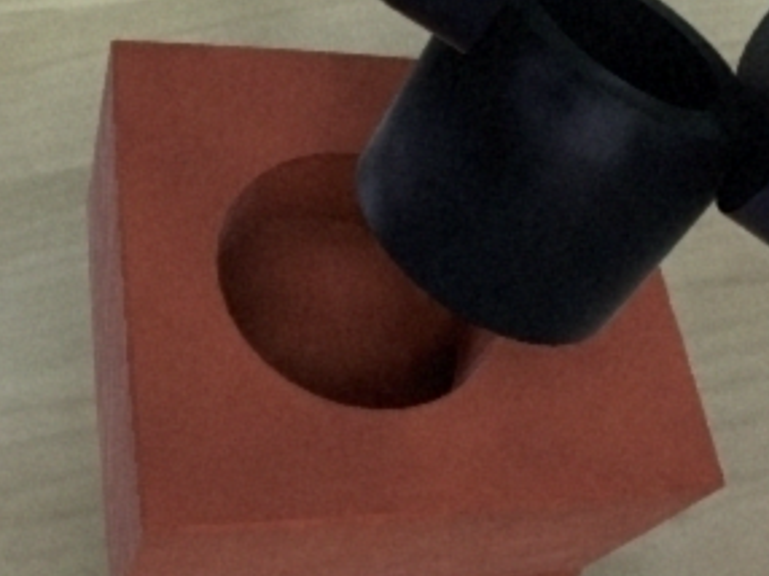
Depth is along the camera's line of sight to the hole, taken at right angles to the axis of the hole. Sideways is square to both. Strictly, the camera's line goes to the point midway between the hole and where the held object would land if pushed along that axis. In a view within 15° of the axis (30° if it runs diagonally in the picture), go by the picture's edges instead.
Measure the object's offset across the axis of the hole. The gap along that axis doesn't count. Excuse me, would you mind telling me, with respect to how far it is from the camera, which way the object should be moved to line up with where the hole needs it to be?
Farther from the camera
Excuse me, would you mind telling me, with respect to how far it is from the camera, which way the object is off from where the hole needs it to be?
Too near the camera
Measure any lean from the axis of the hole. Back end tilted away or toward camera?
away
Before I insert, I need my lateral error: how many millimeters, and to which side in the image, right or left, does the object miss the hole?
6.0 mm, right
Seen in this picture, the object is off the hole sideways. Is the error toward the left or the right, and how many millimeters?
Toward the right, 6.0 mm
